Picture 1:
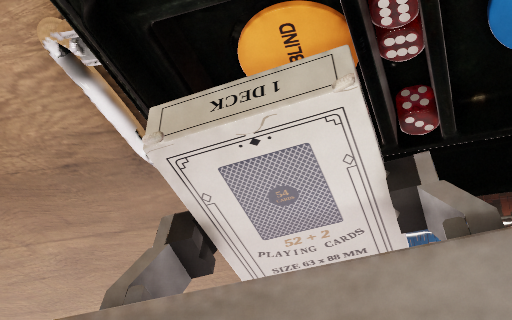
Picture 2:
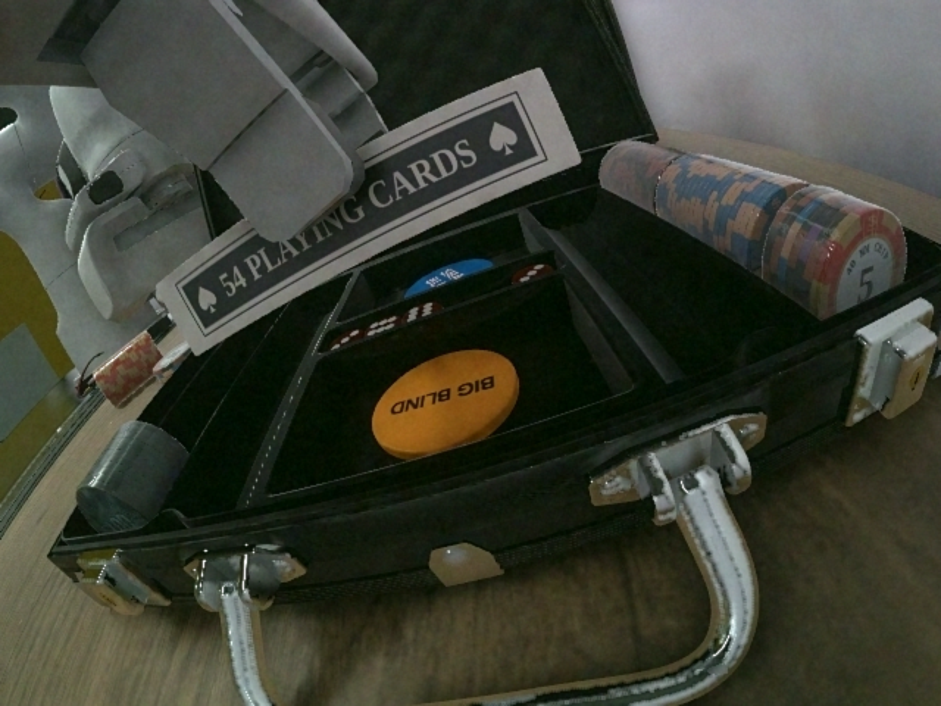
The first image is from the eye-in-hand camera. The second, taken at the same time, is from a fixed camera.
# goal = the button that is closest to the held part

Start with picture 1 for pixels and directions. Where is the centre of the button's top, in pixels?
(298, 56)
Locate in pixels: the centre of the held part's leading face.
(290, 171)
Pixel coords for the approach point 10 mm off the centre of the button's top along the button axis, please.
(297, 74)
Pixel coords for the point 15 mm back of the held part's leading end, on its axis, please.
(293, 204)
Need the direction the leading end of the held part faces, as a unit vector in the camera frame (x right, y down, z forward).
[-0.02, -0.72, 0.69]
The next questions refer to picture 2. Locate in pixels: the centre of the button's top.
(440, 394)
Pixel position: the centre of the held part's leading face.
(386, 238)
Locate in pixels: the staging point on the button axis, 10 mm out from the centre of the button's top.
(428, 369)
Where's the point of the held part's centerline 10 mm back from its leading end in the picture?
(368, 203)
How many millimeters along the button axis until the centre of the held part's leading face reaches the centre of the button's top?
52 mm
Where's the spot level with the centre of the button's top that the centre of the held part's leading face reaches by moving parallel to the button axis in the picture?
(457, 395)
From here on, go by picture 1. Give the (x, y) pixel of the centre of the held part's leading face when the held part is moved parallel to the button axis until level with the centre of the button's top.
(293, 68)
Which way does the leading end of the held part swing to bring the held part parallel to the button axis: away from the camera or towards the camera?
towards
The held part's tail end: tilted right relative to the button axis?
yes
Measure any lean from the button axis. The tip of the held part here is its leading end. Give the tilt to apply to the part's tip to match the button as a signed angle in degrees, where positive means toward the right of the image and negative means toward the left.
+5°
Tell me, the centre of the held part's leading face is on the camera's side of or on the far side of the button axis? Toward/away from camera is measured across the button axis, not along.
far side
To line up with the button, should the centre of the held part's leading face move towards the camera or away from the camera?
towards
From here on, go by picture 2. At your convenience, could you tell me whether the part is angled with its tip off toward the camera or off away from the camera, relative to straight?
Toward
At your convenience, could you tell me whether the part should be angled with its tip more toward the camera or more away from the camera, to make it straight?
Away
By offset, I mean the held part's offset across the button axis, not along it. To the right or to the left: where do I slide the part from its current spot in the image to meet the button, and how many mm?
To the left, 5 mm
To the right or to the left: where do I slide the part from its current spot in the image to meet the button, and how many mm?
To the left, 5 mm
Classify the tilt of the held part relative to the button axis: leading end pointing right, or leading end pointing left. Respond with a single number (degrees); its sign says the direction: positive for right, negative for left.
3
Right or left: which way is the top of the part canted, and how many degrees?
Left, 3 degrees
